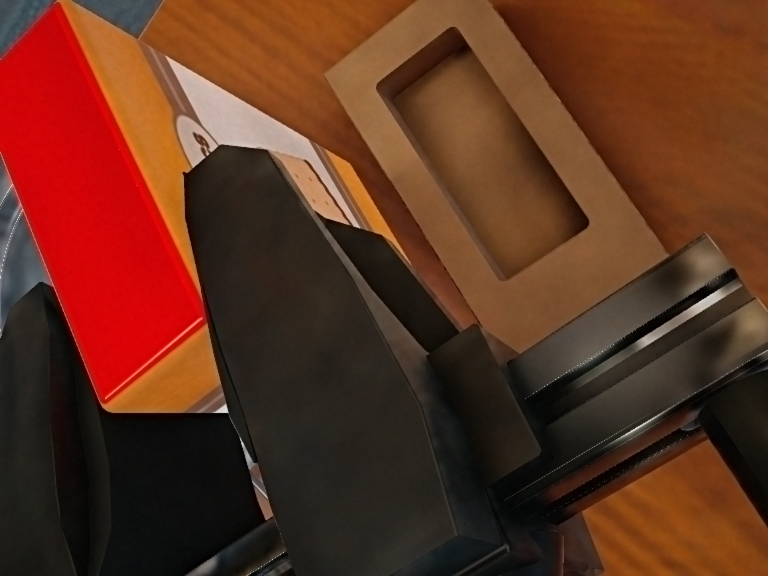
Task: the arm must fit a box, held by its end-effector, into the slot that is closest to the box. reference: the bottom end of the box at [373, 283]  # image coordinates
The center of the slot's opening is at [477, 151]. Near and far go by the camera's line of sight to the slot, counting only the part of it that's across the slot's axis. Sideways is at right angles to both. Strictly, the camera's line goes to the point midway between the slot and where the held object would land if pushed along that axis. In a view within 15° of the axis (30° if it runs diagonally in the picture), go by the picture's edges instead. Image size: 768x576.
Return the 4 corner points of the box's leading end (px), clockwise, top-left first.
[286, 215], [351, 162], [473, 363], [397, 415]

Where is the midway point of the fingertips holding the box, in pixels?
[196, 266]

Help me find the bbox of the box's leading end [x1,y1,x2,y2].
[286, 162, 473, 415]

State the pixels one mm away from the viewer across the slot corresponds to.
4.6

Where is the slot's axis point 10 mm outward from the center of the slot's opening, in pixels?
[466, 141]

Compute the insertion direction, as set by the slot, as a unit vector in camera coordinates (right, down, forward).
[0.33, 0.04, 0.94]

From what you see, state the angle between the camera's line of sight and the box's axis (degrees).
28°

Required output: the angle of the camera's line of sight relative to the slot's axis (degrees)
17°

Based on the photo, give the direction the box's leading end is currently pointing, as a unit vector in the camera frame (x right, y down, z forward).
[0.44, 0.14, 0.89]

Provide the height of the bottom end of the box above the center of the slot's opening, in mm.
17.0 mm

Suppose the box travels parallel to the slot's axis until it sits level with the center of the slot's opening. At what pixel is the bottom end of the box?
[400, 287]

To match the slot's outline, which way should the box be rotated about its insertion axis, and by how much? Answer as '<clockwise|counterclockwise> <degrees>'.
clockwise 2

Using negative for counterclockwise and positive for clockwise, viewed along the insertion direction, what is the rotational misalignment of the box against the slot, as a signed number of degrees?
-2°

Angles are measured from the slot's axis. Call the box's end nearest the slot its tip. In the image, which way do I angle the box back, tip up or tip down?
Tip up

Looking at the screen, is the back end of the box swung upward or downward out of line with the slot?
upward

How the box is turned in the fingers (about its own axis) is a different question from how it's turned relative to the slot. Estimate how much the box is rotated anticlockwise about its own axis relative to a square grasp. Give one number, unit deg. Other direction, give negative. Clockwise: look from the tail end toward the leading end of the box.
1

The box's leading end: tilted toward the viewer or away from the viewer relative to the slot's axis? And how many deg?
toward, 9°

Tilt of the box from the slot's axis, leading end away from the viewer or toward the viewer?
toward

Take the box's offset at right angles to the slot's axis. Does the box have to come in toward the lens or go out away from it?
in

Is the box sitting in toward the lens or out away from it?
out

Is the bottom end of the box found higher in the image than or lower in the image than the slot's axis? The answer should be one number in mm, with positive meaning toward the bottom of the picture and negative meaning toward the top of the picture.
32.4

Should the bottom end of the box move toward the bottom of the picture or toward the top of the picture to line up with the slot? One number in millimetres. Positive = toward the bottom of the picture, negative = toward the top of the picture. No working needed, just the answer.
-32.4
